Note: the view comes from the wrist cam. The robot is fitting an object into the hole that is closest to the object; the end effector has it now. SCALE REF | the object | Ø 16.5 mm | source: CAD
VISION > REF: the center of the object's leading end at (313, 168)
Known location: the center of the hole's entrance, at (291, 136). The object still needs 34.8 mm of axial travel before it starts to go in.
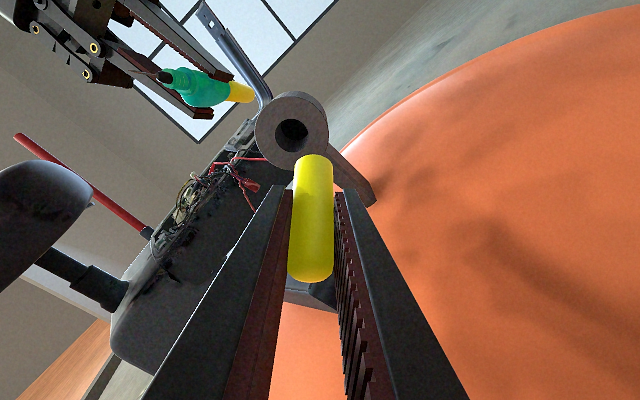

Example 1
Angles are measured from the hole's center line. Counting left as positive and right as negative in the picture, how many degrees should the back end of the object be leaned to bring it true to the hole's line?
4°
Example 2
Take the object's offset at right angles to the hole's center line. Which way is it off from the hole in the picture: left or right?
Right
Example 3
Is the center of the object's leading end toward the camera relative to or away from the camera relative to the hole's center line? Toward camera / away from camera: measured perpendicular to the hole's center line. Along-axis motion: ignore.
Away
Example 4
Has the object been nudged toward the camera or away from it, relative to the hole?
Away from it
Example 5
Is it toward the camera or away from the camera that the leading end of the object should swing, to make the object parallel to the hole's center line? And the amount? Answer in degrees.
Away, 23 degrees
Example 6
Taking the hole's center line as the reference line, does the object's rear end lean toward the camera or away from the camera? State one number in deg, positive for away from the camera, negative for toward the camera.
+23
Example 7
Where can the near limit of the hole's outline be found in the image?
(294, 119)
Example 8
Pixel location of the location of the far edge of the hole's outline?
(289, 152)
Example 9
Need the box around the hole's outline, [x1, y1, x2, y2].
[274, 118, 308, 152]
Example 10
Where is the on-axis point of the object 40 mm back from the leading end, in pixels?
(310, 251)
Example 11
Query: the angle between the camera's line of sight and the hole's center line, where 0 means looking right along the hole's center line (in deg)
15 degrees
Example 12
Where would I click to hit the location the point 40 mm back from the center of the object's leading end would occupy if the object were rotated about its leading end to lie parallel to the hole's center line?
(311, 216)
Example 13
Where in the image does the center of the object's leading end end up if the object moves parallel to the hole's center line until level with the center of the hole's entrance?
(314, 145)
